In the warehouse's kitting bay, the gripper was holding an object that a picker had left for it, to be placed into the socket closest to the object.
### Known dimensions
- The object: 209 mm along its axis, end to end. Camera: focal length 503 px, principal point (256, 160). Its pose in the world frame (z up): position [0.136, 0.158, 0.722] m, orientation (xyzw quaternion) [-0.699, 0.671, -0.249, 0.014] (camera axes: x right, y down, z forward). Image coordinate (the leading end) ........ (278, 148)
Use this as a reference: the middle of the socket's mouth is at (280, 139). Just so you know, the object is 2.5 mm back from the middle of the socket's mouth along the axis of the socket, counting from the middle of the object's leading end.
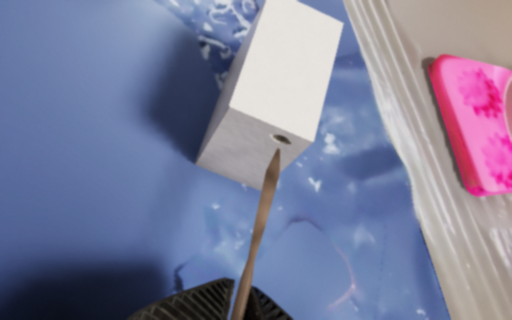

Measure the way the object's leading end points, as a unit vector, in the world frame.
[0.96, -0.27, -0.02]
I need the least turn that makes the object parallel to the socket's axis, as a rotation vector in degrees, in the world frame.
[0, -1, -2]
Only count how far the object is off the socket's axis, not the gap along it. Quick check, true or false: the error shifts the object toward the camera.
False
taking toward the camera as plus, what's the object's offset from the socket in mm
-3 mm
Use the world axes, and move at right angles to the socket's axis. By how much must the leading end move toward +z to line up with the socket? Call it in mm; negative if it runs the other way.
3
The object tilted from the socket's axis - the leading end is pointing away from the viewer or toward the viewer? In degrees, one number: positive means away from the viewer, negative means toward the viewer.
1
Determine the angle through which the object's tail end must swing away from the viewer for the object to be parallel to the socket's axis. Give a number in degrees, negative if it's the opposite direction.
1
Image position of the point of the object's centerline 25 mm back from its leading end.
(263, 210)
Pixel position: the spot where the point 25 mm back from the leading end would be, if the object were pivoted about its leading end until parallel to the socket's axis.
(261, 210)
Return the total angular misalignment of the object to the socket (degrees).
2
